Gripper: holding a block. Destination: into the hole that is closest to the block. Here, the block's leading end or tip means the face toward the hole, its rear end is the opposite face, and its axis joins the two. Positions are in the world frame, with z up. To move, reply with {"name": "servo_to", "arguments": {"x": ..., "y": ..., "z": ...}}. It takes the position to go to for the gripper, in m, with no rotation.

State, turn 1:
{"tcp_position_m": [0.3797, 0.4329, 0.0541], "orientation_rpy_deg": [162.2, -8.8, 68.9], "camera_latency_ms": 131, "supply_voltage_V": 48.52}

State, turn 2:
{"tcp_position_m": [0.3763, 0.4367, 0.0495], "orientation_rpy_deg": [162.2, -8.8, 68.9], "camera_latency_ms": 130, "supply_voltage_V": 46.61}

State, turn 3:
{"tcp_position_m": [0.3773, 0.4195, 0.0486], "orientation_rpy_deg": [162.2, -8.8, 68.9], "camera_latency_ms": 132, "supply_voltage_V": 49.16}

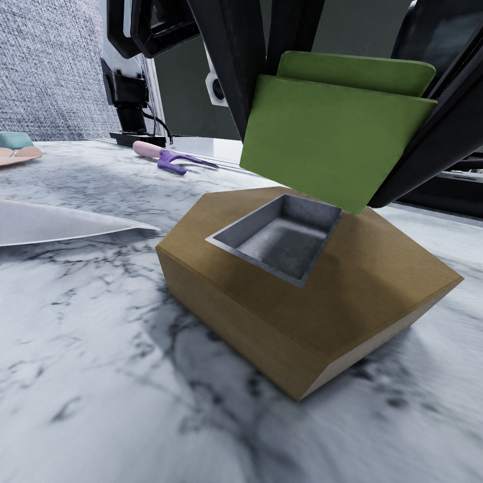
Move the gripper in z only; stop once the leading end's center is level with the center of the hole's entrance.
{"name": "servo_to", "arguments": {"x": 0.3773, "y": 0.4195, "z": 0.0292}}
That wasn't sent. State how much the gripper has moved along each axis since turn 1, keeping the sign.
[-0.0024, -0.0134, -0.0055]
